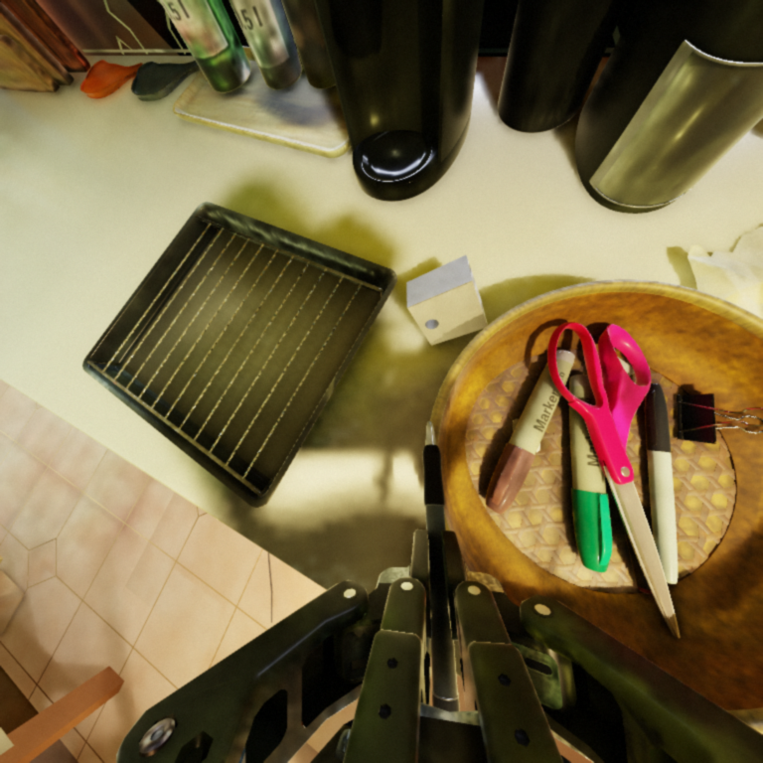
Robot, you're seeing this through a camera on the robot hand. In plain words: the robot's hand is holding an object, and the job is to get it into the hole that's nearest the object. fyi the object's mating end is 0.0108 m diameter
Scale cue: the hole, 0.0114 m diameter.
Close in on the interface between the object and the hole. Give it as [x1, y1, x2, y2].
[300, 260, 550, 510]
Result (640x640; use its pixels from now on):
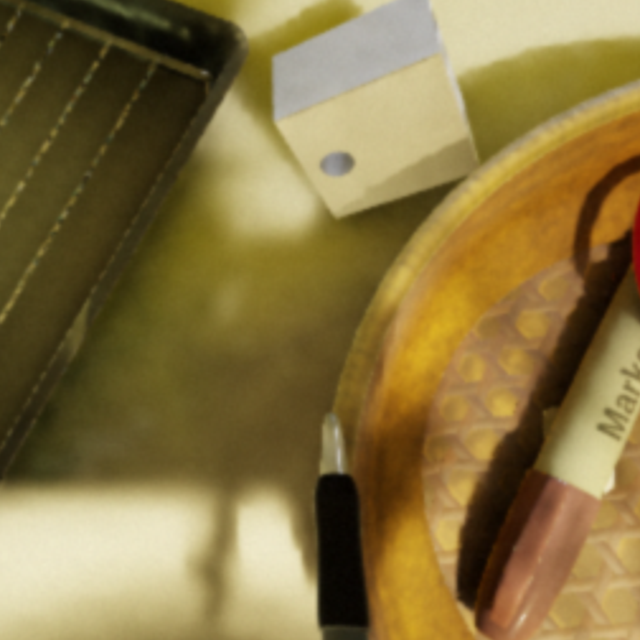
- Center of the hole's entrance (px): [337, 164]
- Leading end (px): [331, 414]
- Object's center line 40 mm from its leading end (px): [341, 587]
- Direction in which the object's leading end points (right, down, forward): [0.04, -0.85, 0.53]
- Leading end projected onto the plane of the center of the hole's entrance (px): [314, 148]

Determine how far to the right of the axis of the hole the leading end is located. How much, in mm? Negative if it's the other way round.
-6.9

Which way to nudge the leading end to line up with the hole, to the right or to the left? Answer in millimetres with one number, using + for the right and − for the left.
6.9

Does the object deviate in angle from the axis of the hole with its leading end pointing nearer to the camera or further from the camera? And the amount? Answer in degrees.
Nearer, 0.8°

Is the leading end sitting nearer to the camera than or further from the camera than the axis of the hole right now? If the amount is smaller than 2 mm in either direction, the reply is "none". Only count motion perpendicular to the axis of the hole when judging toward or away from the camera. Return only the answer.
Nearer

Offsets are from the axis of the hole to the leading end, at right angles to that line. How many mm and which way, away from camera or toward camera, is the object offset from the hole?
8.1 mm toward the camera.

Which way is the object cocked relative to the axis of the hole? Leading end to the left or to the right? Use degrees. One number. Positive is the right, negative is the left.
0.3

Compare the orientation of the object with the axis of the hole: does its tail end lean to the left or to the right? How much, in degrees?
Left, 0.3°
